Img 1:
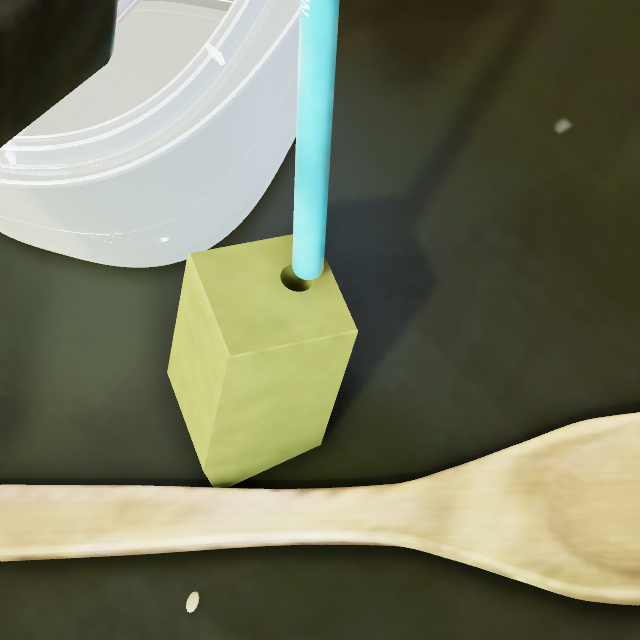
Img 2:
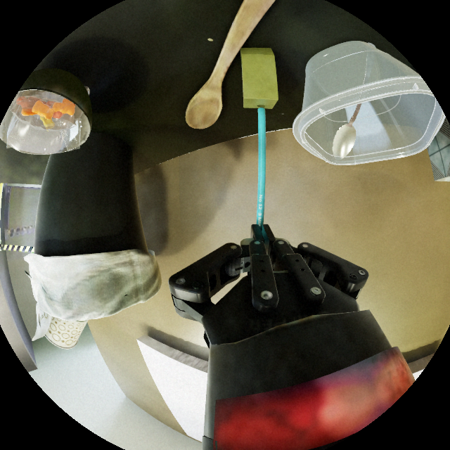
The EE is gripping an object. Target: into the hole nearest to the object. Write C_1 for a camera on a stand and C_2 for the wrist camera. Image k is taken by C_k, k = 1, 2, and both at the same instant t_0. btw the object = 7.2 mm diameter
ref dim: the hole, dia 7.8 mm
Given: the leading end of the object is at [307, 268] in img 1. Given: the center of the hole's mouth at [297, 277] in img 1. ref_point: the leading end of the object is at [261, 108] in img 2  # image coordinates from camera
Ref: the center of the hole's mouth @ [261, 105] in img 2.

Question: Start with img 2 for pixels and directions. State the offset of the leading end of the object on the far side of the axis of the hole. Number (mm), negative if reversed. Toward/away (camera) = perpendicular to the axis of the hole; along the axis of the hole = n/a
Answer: 2
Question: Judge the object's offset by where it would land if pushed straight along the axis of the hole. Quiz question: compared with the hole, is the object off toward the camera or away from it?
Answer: Away from it
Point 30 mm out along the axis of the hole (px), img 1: [319, 194]
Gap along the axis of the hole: 2 mm
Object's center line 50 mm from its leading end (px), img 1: [313, 133]
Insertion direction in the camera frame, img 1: [-0.17, 0.58, 0.80]
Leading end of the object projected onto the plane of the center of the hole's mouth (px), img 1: [306, 274]
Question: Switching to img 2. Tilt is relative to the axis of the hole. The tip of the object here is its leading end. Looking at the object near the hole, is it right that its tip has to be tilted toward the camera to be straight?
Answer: Yes
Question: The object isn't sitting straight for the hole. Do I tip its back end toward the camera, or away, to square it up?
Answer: Away
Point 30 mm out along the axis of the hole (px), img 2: [261, 134]
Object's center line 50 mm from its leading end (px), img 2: [262, 155]
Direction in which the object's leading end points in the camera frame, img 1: [-0.03, 0.52, 0.85]
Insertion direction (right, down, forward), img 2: [-0.02, -0.92, -0.39]
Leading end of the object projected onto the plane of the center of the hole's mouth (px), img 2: [261, 106]
